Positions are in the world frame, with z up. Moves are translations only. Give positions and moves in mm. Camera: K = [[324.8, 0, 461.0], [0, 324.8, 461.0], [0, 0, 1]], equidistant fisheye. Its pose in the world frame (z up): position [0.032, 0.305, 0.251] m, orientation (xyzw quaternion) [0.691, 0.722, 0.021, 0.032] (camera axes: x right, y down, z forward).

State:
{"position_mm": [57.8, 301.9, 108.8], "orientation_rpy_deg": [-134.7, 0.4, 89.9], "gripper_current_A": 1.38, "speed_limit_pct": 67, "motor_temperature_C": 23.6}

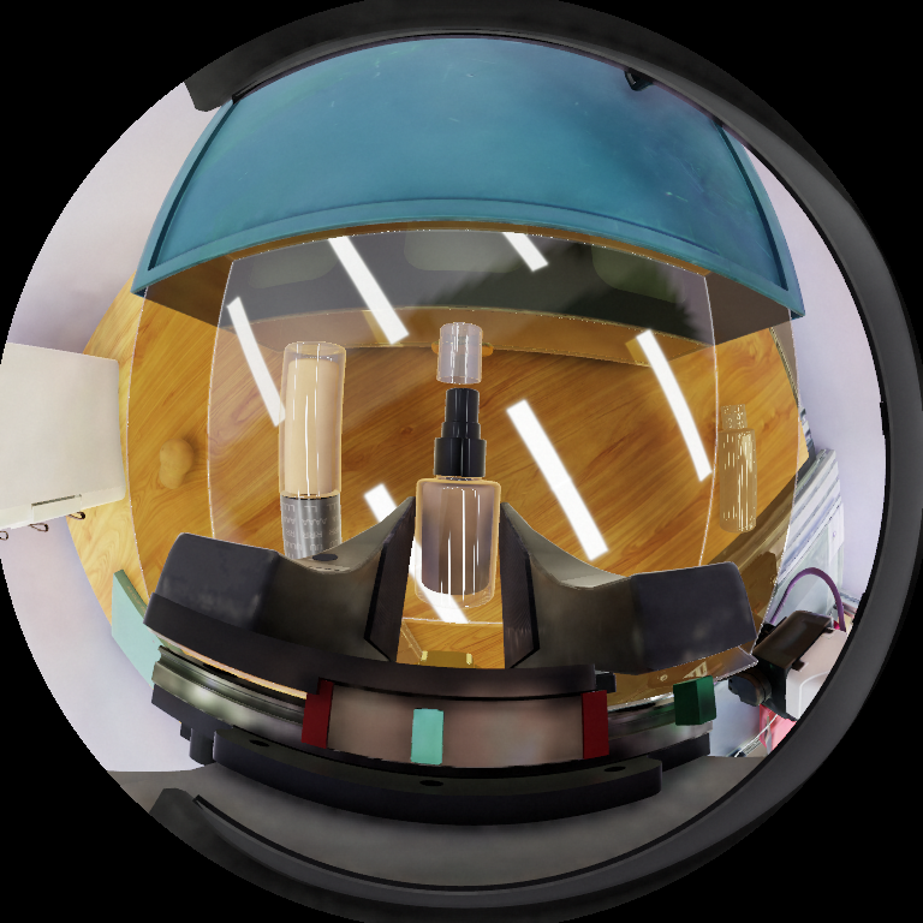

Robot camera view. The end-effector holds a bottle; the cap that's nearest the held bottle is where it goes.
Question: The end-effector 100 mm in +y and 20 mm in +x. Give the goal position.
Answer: [77.8, 401.9, 108.8]
